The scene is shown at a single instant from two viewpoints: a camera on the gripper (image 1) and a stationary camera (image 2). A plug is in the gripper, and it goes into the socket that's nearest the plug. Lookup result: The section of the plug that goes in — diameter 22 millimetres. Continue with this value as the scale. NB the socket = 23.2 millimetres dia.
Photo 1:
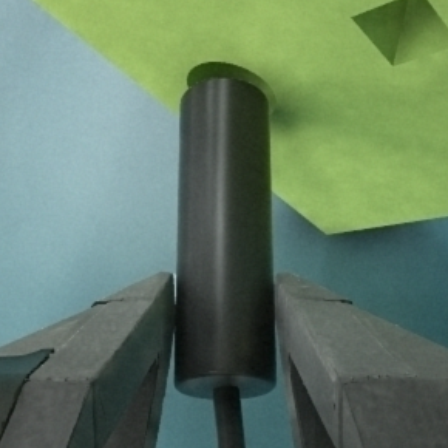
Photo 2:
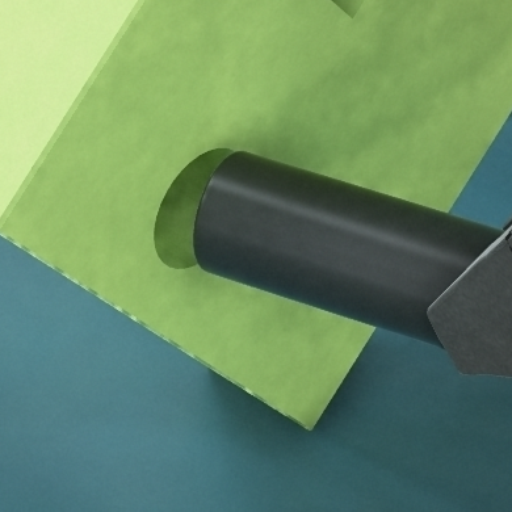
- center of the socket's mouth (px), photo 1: (231, 93)
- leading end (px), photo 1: (224, 104)
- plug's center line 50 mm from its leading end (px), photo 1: (225, 292)
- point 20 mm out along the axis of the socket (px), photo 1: (210, 161)
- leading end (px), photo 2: (222, 210)
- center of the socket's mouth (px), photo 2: (201, 208)
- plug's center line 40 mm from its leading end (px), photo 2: (429, 275)
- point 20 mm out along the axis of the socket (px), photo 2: (284, 257)
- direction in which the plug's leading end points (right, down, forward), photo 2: [-0.87, -0.28, 0.41]
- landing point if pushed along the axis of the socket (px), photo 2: (200, 197)
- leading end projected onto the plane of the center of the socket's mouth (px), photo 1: (230, 86)

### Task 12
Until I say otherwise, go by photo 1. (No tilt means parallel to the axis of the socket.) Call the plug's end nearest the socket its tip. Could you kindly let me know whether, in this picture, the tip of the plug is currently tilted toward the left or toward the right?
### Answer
The tip is tilted toward the left.

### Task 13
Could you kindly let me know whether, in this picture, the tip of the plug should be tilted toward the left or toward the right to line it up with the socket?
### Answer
The tip should be tilted toward the right.

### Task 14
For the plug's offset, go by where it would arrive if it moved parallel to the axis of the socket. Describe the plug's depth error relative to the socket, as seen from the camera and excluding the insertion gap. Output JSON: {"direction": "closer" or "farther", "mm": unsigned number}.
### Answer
{"direction": "closer", "mm": 2.3}

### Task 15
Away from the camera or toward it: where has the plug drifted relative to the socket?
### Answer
Toward it

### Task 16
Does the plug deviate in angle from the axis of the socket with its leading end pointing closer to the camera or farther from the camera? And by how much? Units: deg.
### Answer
farther, 5°

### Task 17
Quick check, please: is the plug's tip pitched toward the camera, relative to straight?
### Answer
No
